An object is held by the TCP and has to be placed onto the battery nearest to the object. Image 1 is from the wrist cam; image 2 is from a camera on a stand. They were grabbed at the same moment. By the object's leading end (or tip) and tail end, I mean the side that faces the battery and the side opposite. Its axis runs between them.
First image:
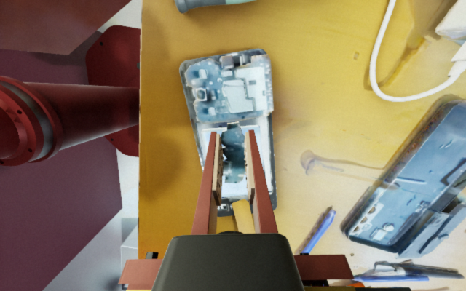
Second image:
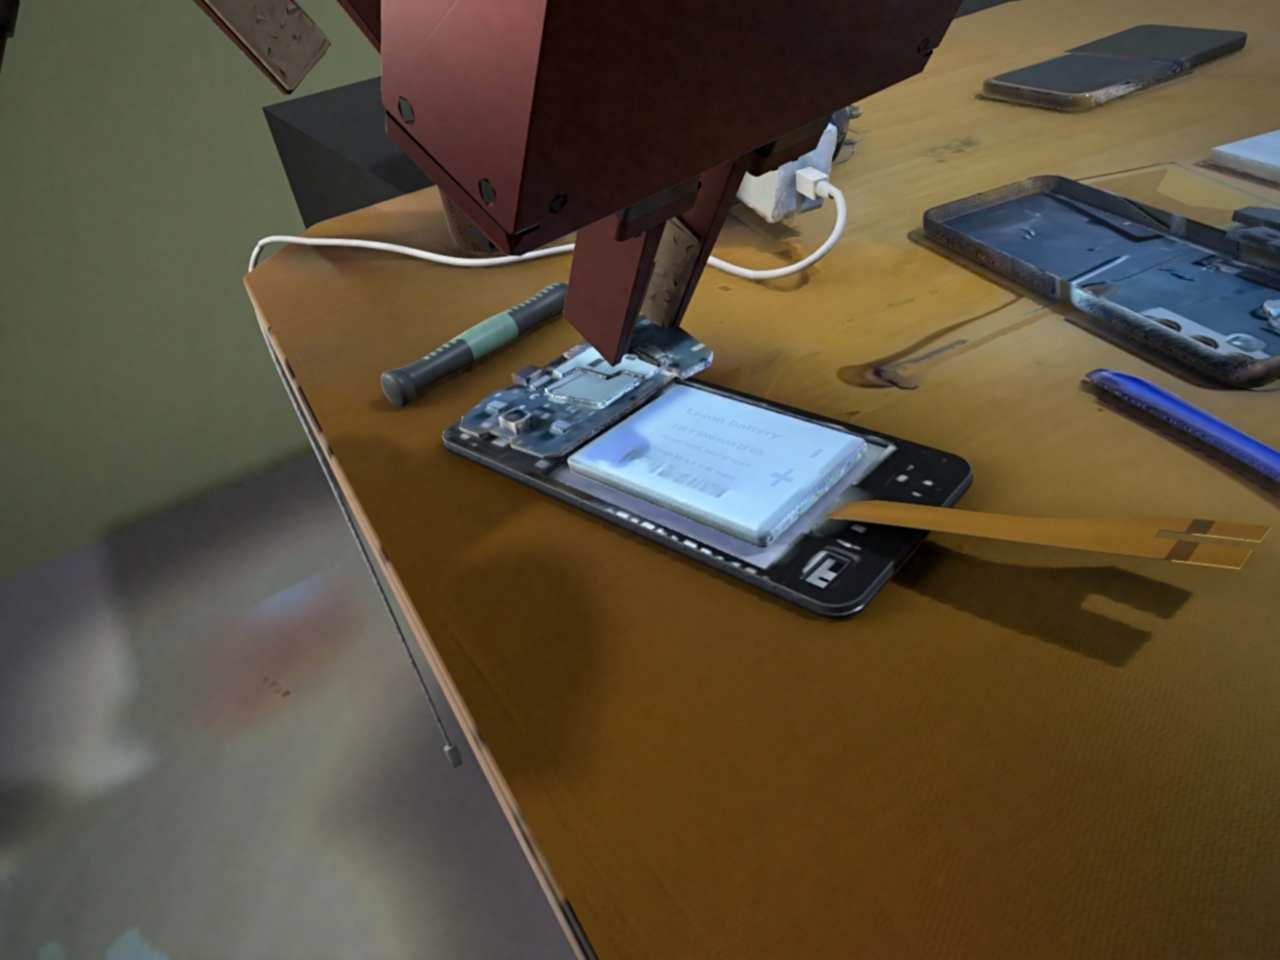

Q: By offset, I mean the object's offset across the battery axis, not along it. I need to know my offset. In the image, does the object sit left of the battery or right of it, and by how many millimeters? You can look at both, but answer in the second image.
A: Left of it, 14.8 mm
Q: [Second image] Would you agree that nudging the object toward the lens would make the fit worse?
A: No
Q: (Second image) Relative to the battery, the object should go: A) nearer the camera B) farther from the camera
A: A
